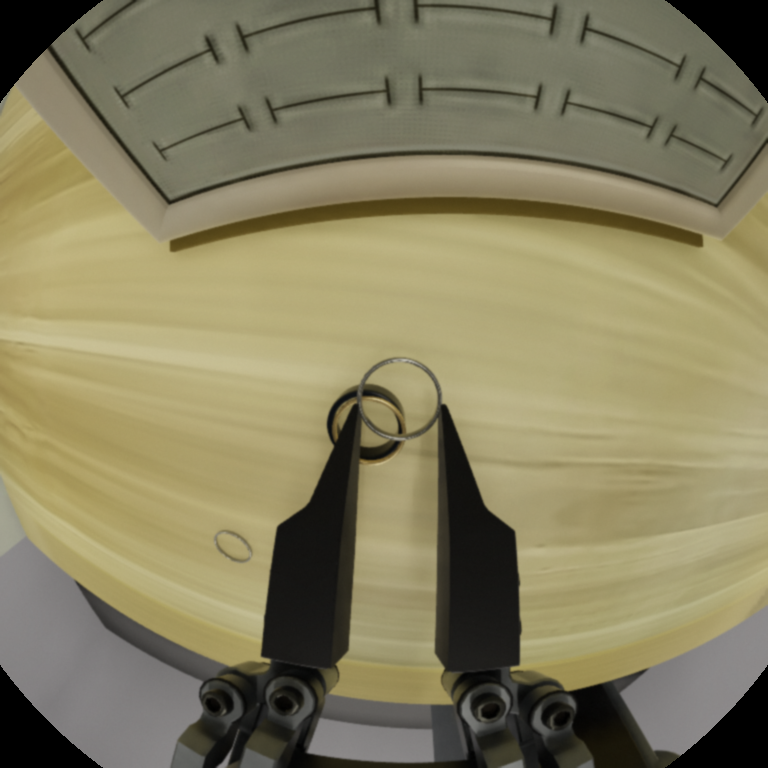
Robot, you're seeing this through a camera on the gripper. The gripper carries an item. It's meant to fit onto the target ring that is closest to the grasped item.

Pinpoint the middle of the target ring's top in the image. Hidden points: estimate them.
[368, 433]
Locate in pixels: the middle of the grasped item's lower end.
[399, 398]
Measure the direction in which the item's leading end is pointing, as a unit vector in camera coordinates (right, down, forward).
[0.06, -0.21, 0.98]
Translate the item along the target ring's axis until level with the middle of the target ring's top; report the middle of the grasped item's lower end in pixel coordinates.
[400, 390]
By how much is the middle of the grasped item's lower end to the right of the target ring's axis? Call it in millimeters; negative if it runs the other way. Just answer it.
6.2
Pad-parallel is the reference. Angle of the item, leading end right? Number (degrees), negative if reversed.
0
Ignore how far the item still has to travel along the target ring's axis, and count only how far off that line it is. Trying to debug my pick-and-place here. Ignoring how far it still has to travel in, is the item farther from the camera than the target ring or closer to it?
Closer
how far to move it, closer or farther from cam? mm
farther, 14.4 mm
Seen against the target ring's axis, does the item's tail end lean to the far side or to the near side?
near side
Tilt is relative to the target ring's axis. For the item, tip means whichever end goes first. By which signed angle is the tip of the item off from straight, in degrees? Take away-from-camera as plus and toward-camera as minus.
+3°
